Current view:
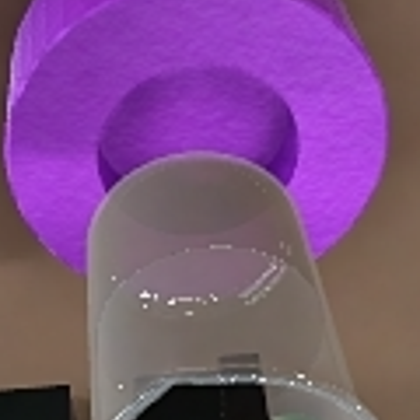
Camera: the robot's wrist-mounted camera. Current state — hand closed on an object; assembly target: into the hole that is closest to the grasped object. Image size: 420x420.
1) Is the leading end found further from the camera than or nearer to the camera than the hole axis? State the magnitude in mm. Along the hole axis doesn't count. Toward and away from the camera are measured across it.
2.3 mm further

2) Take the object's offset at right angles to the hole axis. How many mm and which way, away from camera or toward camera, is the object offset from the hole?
2.3 mm away from the camera.
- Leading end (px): (193, 231)
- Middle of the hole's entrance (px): (198, 154)
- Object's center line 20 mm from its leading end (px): (207, 318)
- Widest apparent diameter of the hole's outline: 204 px
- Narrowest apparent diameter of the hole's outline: 169 px
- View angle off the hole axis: 34°
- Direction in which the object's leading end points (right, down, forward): [-0.06, -0.50, 0.86]
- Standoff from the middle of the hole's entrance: 17.7 mm
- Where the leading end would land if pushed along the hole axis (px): (183, 168)
